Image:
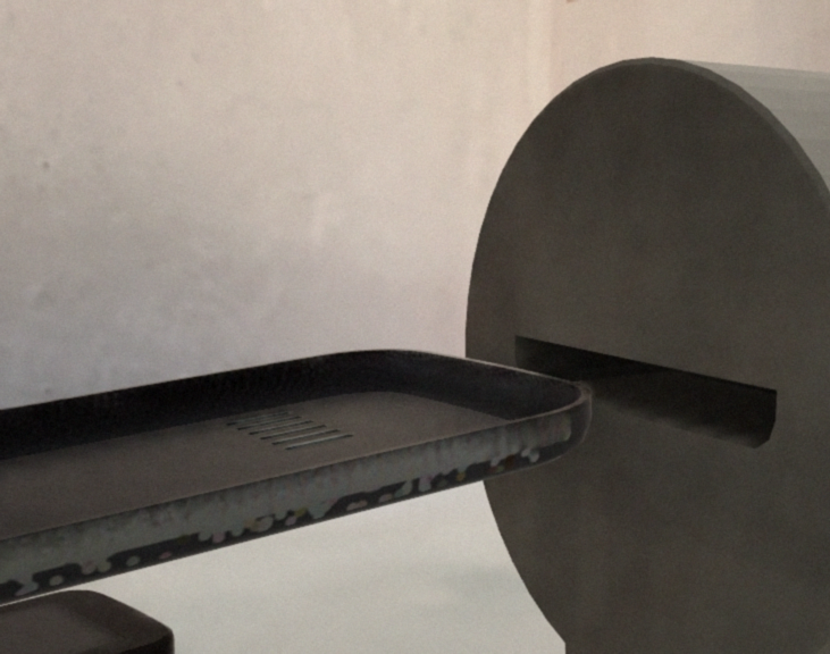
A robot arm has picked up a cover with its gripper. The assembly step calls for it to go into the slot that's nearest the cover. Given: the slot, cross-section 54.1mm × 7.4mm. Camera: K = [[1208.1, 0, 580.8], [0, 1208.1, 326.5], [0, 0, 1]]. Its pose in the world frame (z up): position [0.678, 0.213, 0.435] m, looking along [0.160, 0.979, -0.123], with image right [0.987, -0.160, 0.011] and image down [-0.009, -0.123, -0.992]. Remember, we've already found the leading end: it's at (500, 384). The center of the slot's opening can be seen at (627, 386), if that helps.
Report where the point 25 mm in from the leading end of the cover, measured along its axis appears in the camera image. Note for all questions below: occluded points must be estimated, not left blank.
(309, 424)
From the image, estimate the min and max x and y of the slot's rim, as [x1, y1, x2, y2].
[514, 337, 775, 447]
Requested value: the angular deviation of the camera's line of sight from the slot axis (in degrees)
52°
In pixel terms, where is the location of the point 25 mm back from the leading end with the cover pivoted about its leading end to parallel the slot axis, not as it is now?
(306, 405)
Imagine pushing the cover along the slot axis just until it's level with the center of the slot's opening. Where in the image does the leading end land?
(629, 370)
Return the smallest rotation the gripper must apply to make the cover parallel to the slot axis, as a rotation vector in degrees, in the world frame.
[-2, 4, -1]
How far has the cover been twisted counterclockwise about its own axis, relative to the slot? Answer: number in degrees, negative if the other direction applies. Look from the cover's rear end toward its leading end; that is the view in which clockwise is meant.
1
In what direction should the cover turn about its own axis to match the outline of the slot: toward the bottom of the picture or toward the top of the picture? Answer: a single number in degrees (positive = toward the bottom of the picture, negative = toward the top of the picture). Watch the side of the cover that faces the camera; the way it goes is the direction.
1
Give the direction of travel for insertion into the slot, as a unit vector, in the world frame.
[0.89, 0.45, 0.00]
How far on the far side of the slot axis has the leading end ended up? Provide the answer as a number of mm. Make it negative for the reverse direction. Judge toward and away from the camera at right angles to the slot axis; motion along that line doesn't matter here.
-0.8
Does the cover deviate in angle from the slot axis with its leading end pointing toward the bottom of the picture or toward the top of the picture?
Up
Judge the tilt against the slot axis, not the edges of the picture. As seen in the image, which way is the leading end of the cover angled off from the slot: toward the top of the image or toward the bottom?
top
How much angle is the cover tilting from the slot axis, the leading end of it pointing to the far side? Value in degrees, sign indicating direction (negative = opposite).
0
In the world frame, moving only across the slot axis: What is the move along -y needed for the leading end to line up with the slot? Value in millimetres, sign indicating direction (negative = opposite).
-0.3
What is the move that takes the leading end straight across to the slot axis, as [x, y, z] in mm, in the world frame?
[-0.2, 0.3, -2.2]
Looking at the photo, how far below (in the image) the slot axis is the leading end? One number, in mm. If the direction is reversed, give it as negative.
-2.1
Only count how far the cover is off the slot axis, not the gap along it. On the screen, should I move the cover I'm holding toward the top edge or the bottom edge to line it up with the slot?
bottom
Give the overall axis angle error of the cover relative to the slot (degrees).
5°
